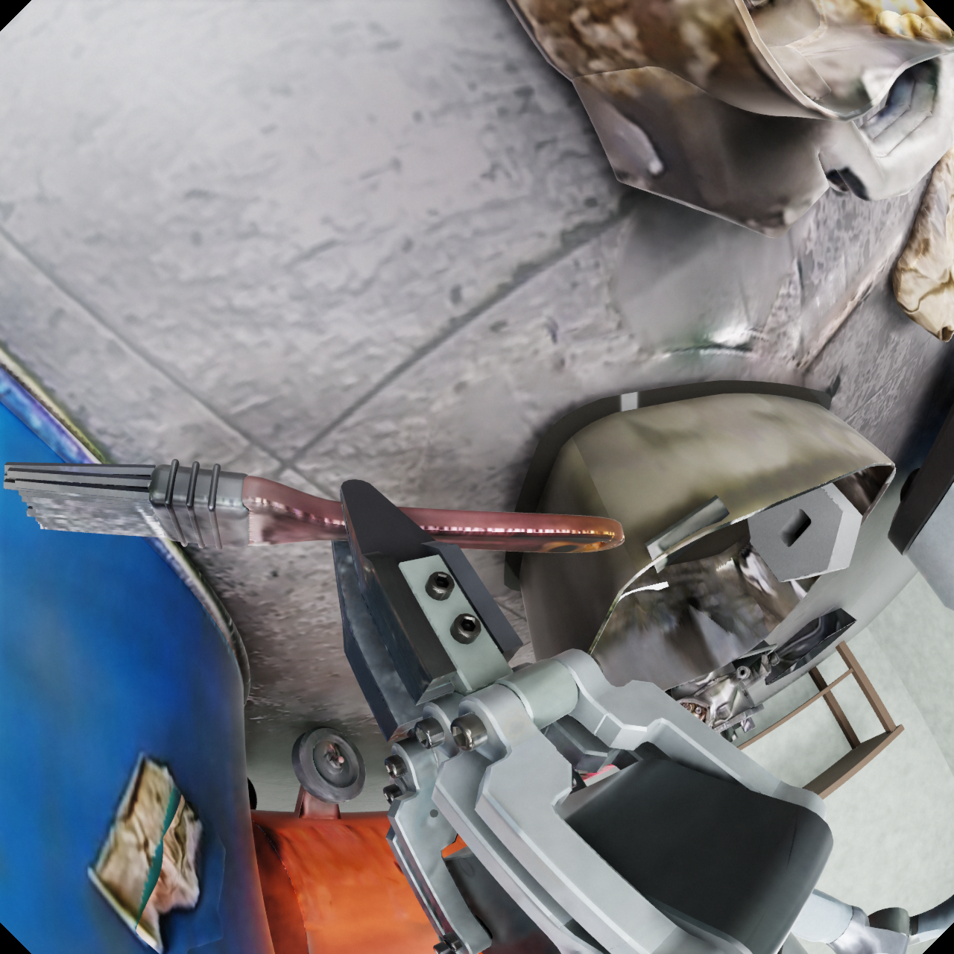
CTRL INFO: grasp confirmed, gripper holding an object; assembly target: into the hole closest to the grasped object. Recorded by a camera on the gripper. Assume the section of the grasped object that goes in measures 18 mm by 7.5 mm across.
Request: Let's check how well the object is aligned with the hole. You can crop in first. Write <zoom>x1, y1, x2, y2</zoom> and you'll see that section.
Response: <zoom>384, 230, 954, 800</zoom>
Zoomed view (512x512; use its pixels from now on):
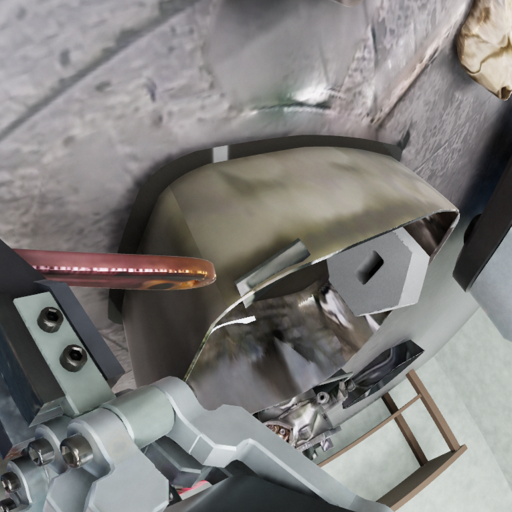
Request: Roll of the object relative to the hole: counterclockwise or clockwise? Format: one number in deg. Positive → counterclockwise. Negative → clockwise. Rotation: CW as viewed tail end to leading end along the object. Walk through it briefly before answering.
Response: Across its leading end, its midline runs from (208, 266) to (212, 283)
Matched to the hole, that would run from (206, 268) to (215, 282)
So it's rolled about 22° clockwise
Answer: -22
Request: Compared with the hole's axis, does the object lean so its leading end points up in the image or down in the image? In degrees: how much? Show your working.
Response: Leading end at (210, 275)
50 mm back along its center line: (103, 271)
If it were straight, that would be at (103, 267)
The difference has a component of 3.2 px down in the image
At about 3.02 px/mm, that's 3.2 / 3.02 = 1.1 mm
Its tail end leans asin(1.1 / 50) = 1° that way, so its leading end points up in the image
Answer: Up, 1°
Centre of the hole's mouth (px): (368, 267)
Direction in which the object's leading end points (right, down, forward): [0.89, 0.10, 0.45]
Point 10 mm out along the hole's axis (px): (363, 267)
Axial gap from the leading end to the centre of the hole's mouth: 163.4 mm
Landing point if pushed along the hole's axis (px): (368, 281)
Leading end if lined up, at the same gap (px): (212, 250)
